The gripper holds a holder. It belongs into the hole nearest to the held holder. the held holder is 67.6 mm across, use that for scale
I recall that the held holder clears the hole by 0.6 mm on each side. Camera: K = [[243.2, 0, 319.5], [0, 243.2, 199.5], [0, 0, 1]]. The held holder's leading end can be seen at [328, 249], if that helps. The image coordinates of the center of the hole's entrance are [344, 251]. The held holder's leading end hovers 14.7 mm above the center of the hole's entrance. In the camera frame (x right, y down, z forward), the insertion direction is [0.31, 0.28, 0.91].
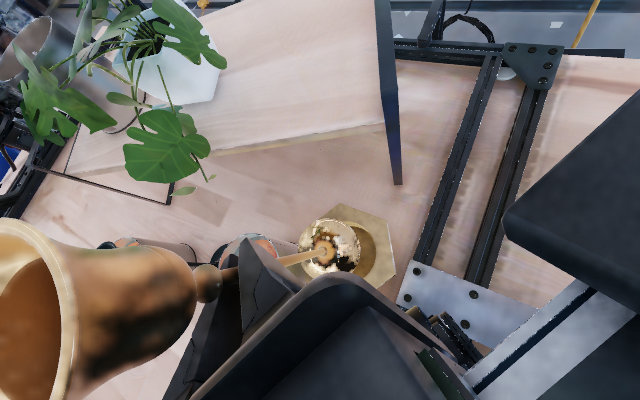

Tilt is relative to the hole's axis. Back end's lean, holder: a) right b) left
a
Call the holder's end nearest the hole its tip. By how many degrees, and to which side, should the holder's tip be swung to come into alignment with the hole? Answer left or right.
5.3 degrees, right
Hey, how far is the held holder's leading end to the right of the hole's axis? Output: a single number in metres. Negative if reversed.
-0.014
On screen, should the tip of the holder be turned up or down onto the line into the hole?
down
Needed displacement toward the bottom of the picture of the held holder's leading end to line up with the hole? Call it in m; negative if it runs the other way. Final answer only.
+0.001
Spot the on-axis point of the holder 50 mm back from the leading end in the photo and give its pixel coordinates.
[318, 252]
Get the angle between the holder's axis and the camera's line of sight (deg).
11.1 deg
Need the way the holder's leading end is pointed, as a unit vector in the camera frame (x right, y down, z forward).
[0.22, 0.15, 0.96]
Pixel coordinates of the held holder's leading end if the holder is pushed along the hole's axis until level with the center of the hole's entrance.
[332, 250]
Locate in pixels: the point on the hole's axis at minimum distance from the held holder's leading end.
[341, 250]
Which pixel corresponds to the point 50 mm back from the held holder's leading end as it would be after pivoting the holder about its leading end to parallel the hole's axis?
[313, 244]
